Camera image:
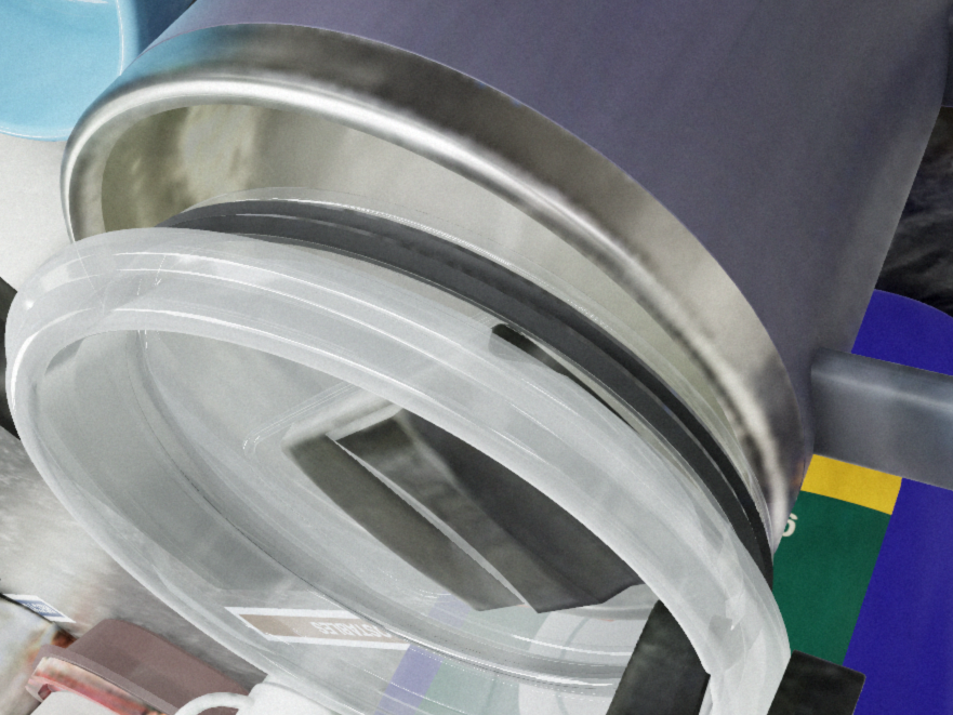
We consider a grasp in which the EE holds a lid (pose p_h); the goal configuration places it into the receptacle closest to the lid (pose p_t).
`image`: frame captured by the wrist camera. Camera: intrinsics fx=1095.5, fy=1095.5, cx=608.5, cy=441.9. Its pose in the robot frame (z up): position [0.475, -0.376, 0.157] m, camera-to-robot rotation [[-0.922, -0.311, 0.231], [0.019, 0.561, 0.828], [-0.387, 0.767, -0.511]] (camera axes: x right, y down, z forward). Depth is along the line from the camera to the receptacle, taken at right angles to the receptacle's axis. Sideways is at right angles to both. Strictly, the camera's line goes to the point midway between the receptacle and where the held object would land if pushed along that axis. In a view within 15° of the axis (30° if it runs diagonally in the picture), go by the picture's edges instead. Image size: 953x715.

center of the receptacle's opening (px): (408, 412)
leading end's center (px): (446, 463)
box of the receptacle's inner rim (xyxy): [82, 107, 751, 612]
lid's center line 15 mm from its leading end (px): (383, 568)
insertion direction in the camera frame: [0.39, -0.77, 0.51]
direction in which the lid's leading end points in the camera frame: [0.37, -0.74, 0.56]
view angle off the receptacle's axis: 63°
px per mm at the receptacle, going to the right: 8.7
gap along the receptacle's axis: 3.3 mm
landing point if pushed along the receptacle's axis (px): (459, 441)

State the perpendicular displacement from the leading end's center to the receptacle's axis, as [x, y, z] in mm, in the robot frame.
[6.2, -2.7, 0.0]

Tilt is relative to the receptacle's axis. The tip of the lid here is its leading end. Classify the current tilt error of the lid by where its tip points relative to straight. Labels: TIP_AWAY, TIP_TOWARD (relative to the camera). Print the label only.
TIP_AWAY

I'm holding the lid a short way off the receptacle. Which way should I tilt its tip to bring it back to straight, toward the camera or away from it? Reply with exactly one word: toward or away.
toward

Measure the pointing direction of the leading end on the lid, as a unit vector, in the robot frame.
[0.02, 0.06, -1.00]

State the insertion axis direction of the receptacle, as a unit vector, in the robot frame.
[0.00, 0.00, -1.00]
